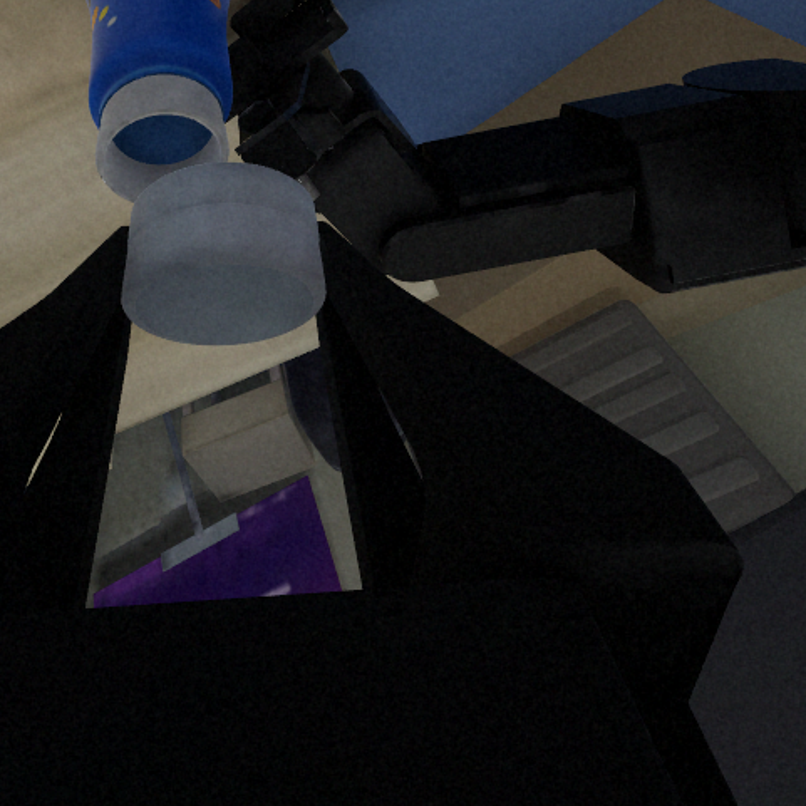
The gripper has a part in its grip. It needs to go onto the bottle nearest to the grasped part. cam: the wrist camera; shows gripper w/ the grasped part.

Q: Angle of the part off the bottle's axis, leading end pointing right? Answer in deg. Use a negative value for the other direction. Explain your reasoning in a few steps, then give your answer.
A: Leading end at (224, 216)
20 mm back along its center line: (224, 307)
If it were straight, that would be at (235, 296)
The difference has a component of 11.3 px left
At about 5.14 px/mm, that's 11.3 / 5.14 = 2.2 mm
Its rear end leans asin(2.2 / 20) = 6° that way, so its leading end points right
Answer: 6
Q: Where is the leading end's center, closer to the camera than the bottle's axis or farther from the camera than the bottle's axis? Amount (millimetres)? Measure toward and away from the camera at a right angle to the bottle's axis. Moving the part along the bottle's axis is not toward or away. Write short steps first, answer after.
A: Leading end at (224, 216), bottle at (163, 160)
Gap along the axis ≈ 24.2 mm
Pushed straight on, it lands at (213, 145)
Its miss has a component of 9.3 px closer to the camera
Scale that way ≈ 2.89 px/mm
Offset = 9.3 / 2.89 = 3.2 mm
Answer: Closer, 3.2 mm
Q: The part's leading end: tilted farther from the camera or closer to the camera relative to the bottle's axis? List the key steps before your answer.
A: Leading end at (224, 216)
20 mm back along its center line: (224, 307)
If it were straight, that would be at (235, 296)
The difference has a component of 11.8 px farther from the camera
At about 3.21 px/mm, that's 11.8 / 3.21 = 3.7 mm
Its rear end leans asin(3.7 / 20) = 11° that way, so its leading end points closer to the camera
Answer: Closer
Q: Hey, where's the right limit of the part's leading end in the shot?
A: (314, 213)
